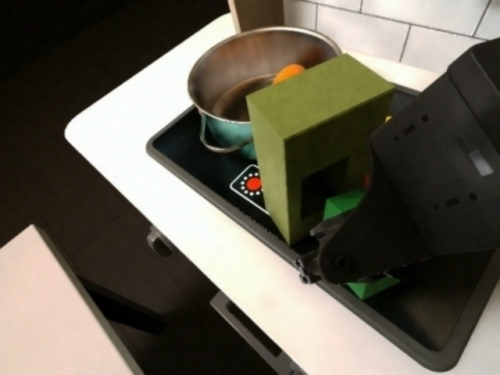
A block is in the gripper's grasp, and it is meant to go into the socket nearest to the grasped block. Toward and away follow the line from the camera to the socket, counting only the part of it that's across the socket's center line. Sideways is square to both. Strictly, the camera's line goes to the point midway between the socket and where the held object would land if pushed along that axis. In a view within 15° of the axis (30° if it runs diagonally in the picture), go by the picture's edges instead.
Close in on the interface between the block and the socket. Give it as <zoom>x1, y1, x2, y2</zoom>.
<zoom>260, 130, 420, 290</zoom>
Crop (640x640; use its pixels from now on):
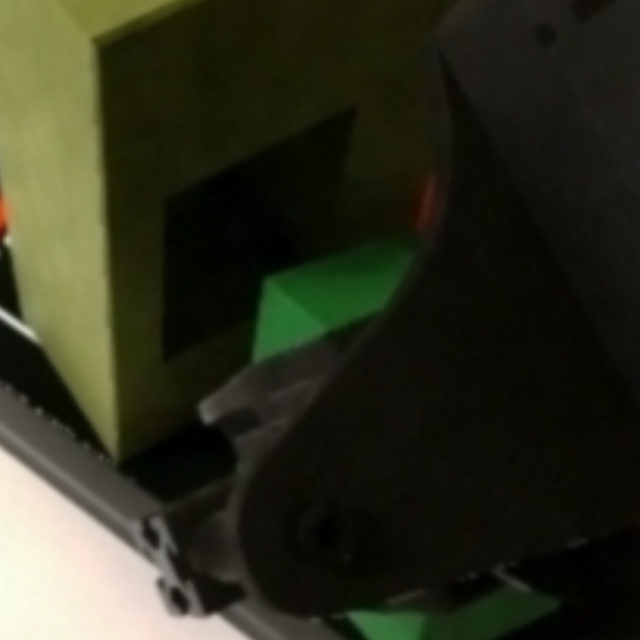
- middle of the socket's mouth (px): (251, 245)
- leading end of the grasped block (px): (321, 361)
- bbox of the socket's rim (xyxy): [162, 102, 358, 364]
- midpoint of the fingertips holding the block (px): (374, 431)
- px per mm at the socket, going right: 7.5
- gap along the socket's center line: 12.1 mm
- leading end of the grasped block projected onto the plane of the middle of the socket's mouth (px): (271, 300)

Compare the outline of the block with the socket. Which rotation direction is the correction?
Counterclockwise

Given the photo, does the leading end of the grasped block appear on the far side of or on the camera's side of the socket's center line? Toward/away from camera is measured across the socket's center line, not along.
far side

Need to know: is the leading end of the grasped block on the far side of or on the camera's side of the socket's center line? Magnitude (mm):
far side, 18.8 mm

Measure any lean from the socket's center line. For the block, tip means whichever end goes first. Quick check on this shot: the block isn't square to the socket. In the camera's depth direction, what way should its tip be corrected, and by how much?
Toward the camera, 14°

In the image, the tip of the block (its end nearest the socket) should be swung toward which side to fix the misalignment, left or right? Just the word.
right

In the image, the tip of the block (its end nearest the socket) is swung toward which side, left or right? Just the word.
left
